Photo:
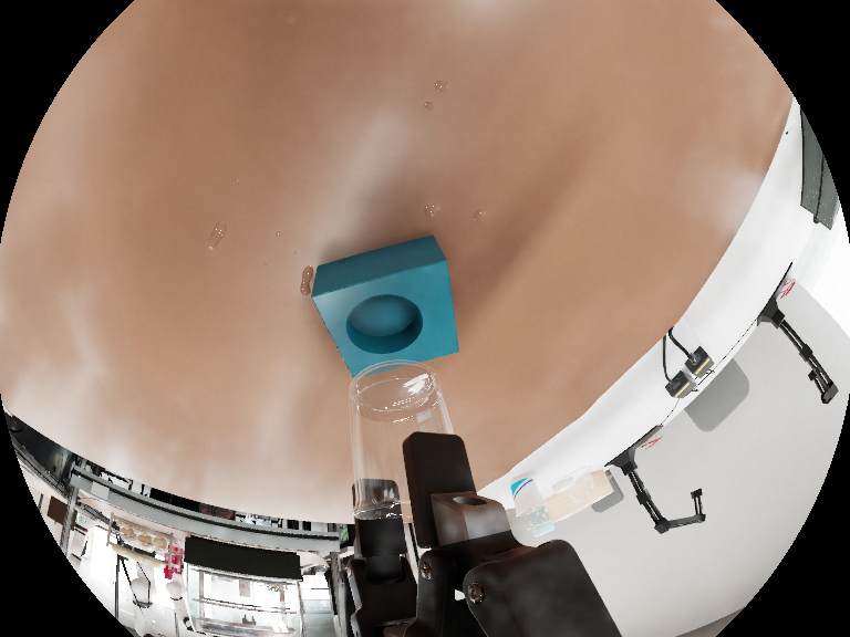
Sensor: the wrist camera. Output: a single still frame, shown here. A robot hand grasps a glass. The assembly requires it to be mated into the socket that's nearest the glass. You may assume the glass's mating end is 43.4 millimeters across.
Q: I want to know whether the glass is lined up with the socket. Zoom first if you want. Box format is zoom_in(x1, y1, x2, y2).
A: zoom_in(290, 190, 530, 430)
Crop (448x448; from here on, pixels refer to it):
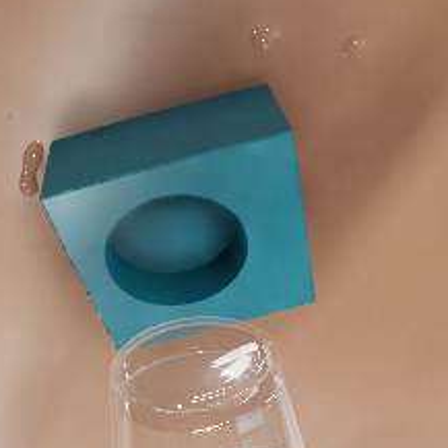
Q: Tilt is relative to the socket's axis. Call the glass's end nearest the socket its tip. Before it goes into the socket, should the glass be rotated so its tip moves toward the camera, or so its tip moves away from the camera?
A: It should be rotated so its tip moves away from the camera.
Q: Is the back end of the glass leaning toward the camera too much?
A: No
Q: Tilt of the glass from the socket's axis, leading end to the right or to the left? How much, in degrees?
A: 1° right
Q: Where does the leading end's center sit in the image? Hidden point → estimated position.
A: (193, 359)
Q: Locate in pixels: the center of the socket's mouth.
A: (177, 254)
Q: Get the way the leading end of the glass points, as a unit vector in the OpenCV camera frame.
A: [-0.18, -0.71, 0.68]
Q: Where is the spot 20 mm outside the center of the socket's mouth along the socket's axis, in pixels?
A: (184, 300)
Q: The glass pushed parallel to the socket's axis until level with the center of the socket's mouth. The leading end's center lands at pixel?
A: (177, 254)
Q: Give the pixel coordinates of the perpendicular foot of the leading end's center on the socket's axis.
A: (193, 359)
